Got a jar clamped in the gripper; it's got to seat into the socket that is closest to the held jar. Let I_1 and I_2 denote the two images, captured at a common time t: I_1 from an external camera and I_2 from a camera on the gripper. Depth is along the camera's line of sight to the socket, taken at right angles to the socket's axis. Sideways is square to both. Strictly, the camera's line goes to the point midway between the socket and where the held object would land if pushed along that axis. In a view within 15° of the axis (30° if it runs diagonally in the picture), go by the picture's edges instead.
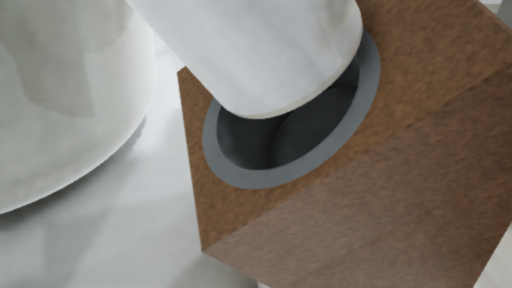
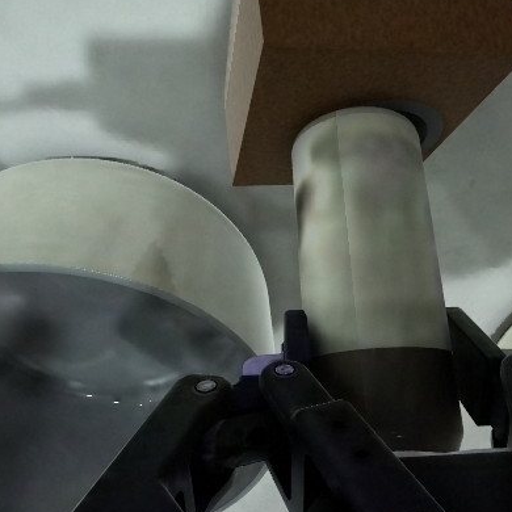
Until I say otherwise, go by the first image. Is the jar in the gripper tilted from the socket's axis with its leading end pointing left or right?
left
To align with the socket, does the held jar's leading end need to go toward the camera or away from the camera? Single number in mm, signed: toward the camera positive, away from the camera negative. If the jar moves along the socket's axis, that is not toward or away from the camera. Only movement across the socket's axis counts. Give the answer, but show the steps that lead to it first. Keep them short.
The first image: leading end at (290, 61), socket at (281, 97)
The second image: leading end at (353, 142), socket at (364, 144)
Let g be the gap along the axis, d the offset away from the first image's camera, and s the offset to the right in the first image
s ≈ 8.8 mm
In the first image it looks 5.7 mm out along the axis: 0.77 g + 0.64 d - 0.03 s = 5.7
In the second image it looks -3.8 mm across the axis (right is positive): -0.98 d + 0.21 s = -3.8
Solving: g = 3.0 mm, d = 5.8 mm
Answer: 5.8
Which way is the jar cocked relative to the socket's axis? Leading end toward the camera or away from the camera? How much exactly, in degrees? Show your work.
If it were straight, the jar would be seen about 53° from end-on
It's seen about 58° from end-on
Its back end leans 58 - 53 = 5° away from the camera, so its leading end points toward the camera
Answer: toward, 5°
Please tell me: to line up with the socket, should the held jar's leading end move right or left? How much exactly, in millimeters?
left, 8.8 mm
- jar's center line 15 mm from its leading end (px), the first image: (264, 23)
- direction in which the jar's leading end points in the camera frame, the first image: [0.53, 0.59, 0.61]
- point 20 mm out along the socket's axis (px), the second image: (372, 192)
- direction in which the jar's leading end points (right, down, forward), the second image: [-0.03, -0.95, 0.30]
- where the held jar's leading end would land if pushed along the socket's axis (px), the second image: (352, 135)
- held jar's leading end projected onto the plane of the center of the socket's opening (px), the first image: (295, 67)
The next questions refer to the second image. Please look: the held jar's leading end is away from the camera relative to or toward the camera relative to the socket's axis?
toward
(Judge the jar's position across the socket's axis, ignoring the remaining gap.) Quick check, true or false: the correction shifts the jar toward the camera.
False
